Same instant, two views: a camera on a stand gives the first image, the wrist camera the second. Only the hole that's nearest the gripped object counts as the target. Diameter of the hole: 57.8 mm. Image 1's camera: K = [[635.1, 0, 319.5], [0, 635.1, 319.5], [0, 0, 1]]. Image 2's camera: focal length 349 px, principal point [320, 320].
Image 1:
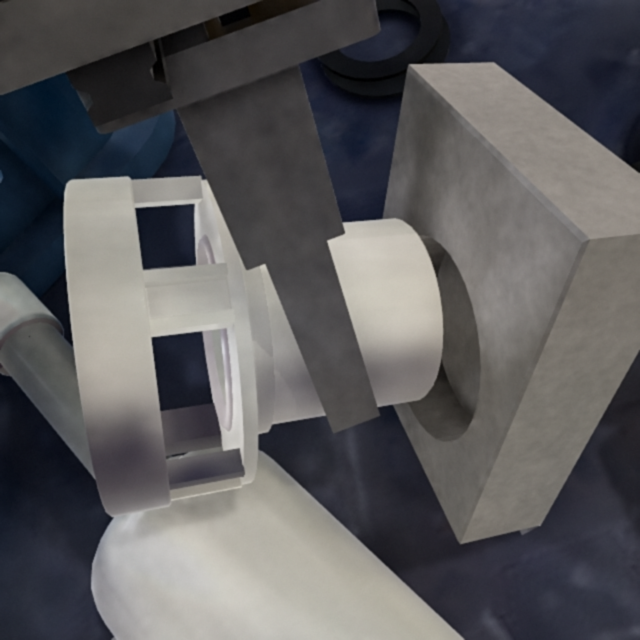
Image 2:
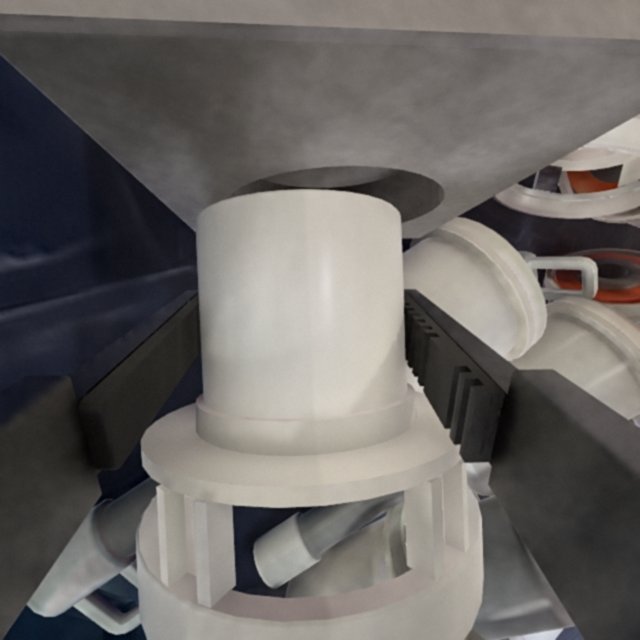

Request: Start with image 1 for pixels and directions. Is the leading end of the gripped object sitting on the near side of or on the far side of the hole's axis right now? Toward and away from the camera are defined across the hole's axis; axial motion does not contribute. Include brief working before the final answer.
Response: Image 1: leading end at [402, 310], hole at [427, 338]
Image 2: leading end at [299, 224], hole at [333, 210]
Let g be the gap along the axis, d the offset away from image 1's camera, and s the offset downward in image 1
s ≈ -9.0 mm
In image 1 it looks 5.9 mm out along the axis: 0.91 g + 0.41 d + 0.01 s = 5.9
In image 2 it looks -9.0 mm across the axis (right is positive): -0.81 d + 0.58 s = -9.0
Solving: g = 4.5 mm, d = 4.7 mm
=> far side
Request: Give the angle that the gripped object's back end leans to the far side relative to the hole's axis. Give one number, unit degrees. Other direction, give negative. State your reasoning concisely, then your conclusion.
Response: If it were straight, the gripped object would be seen about 68° from end-on
It's seen about 67° from end-on
Its back end leans 68 - 67 = 1° to the near side, so its leading end points to the far side
=> -1
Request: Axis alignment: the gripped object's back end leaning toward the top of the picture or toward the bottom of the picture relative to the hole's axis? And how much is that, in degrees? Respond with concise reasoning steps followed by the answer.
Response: Leading end at [402, 310]
50 mm back along its center line: [227, 331]
If it were straight, that would be at [227, 332]
The difference has a component of 0.8 px toward the top of the picture
At about 3.77 px/mm, that's 0.8 / 3.77 = 0.2 mm
Its back end leans asin(0.2 / 50) = 0° that way
=> 0°
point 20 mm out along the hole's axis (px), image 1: [360, 348]
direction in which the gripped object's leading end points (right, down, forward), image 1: [0.96, -0.12, 0.26]
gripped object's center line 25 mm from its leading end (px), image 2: [303, 318]
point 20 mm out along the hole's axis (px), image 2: [336, 282]
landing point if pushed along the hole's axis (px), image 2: [298, 206]
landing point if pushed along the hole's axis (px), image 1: [416, 308]
